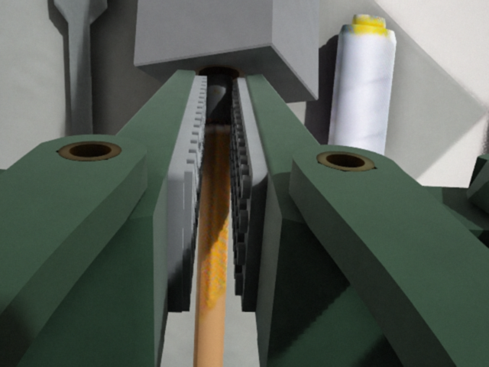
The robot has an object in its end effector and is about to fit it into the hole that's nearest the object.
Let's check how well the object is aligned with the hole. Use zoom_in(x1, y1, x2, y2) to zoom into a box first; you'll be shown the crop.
zoom_in(140, 30, 290, 180)
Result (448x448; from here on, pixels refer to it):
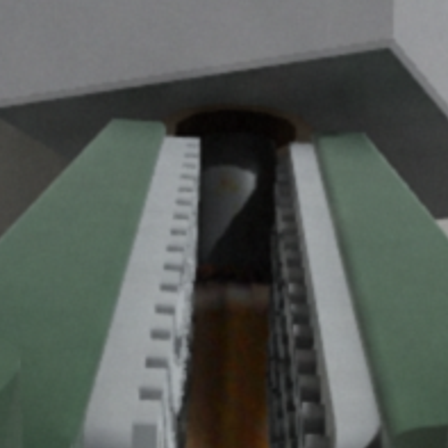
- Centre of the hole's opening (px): (236,132)
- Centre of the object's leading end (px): (238,139)
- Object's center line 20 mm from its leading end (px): (228,364)
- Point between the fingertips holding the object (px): (232,269)
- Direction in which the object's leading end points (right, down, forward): [0.04, -1.00, -0.02]
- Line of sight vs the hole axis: 69°
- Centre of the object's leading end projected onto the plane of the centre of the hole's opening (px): (238,125)
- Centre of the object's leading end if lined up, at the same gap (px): (236,146)
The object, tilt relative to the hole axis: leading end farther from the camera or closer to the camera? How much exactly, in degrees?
Closer, 10°
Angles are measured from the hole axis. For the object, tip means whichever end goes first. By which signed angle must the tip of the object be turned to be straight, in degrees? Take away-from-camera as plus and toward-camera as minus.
+10°
